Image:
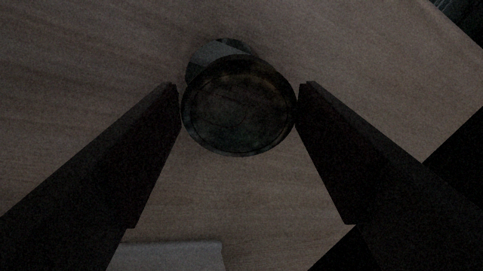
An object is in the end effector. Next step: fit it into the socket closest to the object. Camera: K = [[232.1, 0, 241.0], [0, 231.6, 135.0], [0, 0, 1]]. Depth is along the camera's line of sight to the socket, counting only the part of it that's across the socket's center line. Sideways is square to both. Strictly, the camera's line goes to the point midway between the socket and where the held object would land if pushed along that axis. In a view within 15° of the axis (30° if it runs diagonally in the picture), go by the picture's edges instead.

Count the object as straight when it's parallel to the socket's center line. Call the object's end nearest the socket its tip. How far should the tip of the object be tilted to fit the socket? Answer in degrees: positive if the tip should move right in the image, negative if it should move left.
-14.0°

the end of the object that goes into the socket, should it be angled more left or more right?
left

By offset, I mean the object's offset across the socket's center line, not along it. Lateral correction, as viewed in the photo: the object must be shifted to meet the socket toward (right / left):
Left

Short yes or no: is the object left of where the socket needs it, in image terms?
No

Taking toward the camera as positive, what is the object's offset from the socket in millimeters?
2 mm

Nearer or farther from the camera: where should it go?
farther

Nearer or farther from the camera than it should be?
nearer
